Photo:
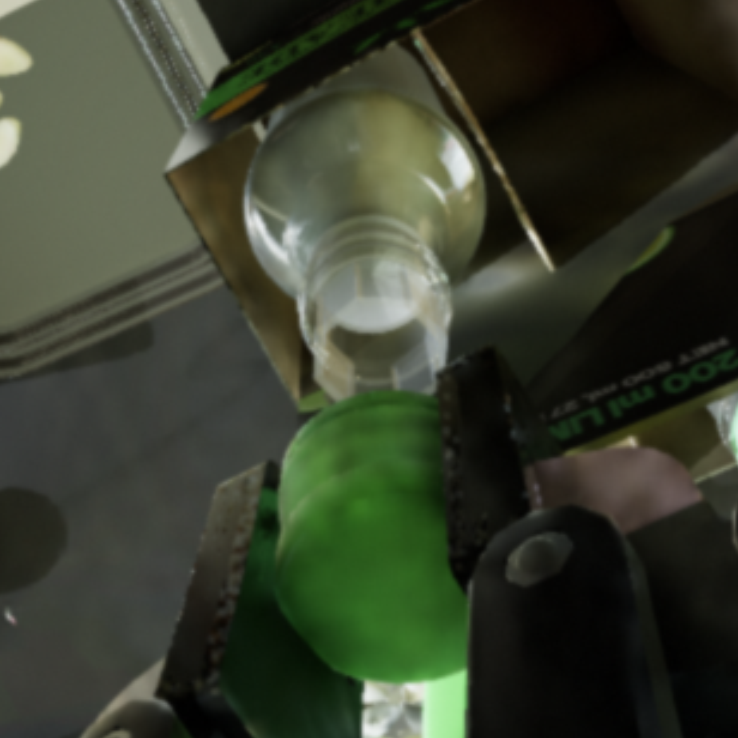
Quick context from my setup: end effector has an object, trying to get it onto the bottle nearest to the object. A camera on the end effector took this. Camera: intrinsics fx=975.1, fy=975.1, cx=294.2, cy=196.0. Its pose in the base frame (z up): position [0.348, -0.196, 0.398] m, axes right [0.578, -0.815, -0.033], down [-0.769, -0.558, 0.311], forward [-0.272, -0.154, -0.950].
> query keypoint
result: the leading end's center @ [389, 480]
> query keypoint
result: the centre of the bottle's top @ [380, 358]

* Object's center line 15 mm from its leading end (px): [400, 577]
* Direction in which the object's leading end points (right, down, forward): [0.02, -0.38, 0.92]
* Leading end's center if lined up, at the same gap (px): [393, 480]
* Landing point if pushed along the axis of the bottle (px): [377, 357]
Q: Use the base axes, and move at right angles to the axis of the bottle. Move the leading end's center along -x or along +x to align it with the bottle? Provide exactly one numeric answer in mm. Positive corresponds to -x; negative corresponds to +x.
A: 0
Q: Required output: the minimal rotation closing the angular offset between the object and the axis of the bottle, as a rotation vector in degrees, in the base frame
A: [-3, 3, 0]
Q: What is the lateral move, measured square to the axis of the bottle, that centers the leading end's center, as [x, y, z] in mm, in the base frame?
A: [0.2, -0.3, 0.0]
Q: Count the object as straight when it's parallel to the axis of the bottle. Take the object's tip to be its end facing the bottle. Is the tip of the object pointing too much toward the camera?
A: Yes
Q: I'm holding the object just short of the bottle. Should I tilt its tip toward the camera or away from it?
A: Away from the camera.
